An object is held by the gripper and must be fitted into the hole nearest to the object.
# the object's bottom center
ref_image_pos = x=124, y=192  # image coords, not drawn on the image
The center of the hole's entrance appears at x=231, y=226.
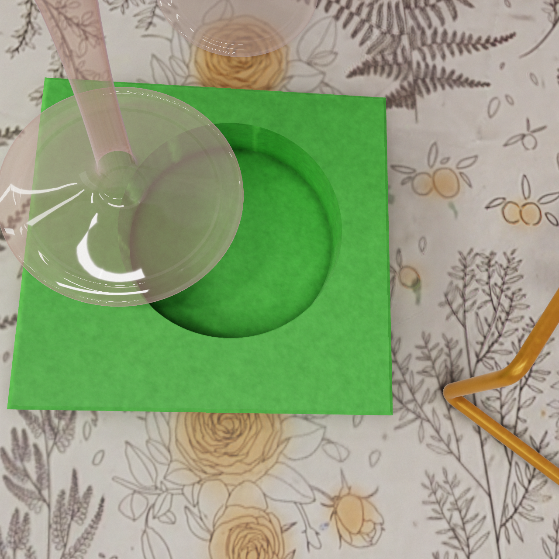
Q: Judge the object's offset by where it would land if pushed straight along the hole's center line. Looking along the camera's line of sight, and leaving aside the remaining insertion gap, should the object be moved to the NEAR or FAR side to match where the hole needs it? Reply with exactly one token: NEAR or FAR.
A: NEAR
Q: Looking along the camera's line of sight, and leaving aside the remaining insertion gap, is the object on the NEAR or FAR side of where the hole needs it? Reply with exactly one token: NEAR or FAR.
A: FAR
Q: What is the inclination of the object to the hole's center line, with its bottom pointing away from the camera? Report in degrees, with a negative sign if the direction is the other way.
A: -5
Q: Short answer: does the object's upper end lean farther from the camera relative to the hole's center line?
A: Yes
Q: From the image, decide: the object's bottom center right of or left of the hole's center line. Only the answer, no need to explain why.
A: Left
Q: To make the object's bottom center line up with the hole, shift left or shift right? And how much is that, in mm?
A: 28 mm right
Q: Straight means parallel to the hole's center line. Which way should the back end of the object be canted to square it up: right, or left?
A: It should be canted left.
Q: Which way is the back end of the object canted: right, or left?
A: It's canted right.
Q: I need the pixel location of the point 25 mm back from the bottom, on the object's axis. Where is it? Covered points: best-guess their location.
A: x=111, y=148
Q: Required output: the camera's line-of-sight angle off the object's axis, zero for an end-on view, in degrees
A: 27
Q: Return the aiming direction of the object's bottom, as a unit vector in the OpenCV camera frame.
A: [-0.14, 0.29, 0.95]
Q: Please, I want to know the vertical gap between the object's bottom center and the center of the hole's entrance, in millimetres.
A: 12
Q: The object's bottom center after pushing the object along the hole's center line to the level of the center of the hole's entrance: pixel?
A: x=132, y=206
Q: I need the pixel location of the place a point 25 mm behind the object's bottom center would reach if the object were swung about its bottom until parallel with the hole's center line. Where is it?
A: x=105, y=157
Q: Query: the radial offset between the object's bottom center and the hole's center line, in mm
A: 32
